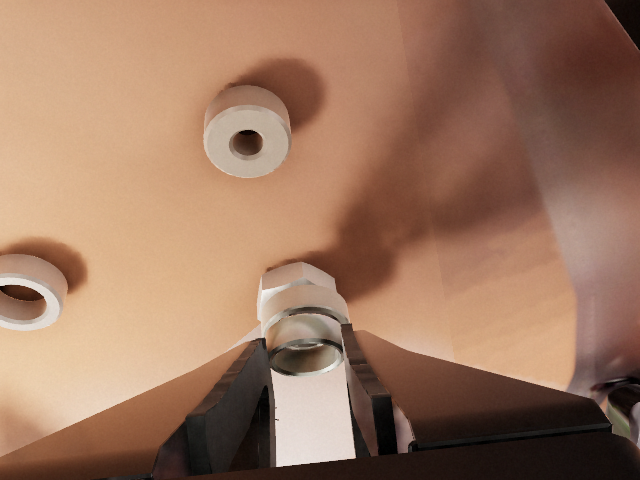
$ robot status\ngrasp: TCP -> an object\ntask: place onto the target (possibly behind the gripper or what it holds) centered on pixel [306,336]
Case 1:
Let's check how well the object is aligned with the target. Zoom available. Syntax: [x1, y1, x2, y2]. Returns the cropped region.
[190, 190, 390, 390]
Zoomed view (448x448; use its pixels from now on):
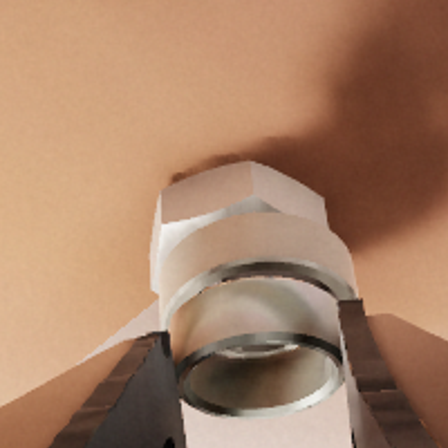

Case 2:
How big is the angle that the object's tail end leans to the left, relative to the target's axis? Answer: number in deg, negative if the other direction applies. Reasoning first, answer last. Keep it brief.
Leading end at [255, 319]
10 mm back along its center line: [263, 409]
If it were straight, that would be at [262, 400]
The difference has a component of 0.2 px to the right
At about 10.39 px/mm, that's 0.2 / 10.39 = 0.0 mm
Its tail end leans asin(0.0 / 10) = 0° that way
Answer: 0

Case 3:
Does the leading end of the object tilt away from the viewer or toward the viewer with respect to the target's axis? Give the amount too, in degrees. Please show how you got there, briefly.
Leading end at [255, 319]
10 mm back along its center line: [263, 409]
If it were straight, that would be at [262, 400]
The difference has a component of 10.3 px away from the viewer
At about 6.23 px/mm, that's 10.3 / 6.23 = 1.7 mm
Its tail end leans asin(1.7 / 10) = 10° that way, so its leading end points toward the viewer
Answer: toward, 10 degrees

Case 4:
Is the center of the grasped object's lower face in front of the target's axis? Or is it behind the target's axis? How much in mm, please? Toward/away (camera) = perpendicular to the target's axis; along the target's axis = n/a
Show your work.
Leading end at [255, 319], target at [261, 327]
Gap along the axis ≈ 5.7 mm
Pushed straight on, it lands at [252, 276]
Its miss has a component of 50.8 px toward the viewer
Scale that way ≈ 6.13 px/mm
Offset = 50.8 / 6.13 = 8.3 mm
Answer: in front, 8.3 mm
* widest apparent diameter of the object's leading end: 175 px
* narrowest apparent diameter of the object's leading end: 87 px
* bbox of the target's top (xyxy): [162, 260, 361, 388]
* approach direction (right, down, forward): [-0.08, -0.68, 0.73]
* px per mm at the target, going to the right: 9.3
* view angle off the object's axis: 60 degrees
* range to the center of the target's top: 16.4 cm
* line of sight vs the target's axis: 51 degrees
